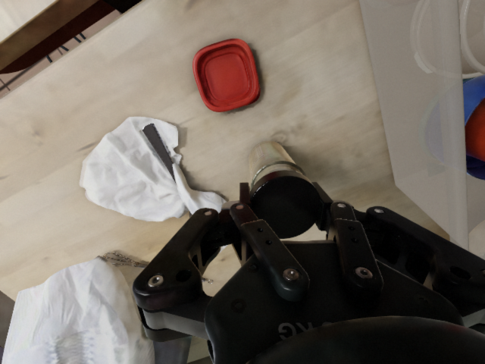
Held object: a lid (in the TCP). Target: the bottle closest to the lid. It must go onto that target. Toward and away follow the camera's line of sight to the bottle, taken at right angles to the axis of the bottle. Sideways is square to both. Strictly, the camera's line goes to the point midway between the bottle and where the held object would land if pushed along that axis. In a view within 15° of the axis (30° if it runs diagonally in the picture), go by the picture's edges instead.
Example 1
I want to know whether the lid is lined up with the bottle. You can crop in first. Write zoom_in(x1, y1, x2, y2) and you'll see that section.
zoom_in(210, 130, 320, 240)
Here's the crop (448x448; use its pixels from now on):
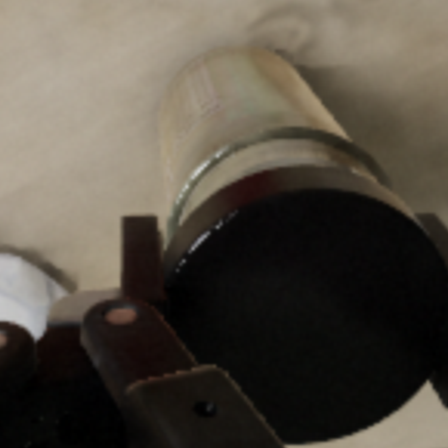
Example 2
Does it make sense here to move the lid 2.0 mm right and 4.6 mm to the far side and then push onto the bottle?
Yes. It's already straight, so go ahead.
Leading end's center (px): (293, 294)
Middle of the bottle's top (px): (291, 261)
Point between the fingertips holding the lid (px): (274, 253)
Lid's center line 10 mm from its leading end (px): (304, 323)
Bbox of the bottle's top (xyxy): [181, 156, 402, 355]
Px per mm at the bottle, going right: 5.0
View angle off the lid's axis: 31 degrees
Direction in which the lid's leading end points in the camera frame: [-0.01, -0.40, 0.92]
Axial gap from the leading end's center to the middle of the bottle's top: 20.4 mm
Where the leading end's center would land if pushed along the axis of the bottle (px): (275, 245)
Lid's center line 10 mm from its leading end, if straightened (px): (304, 322)
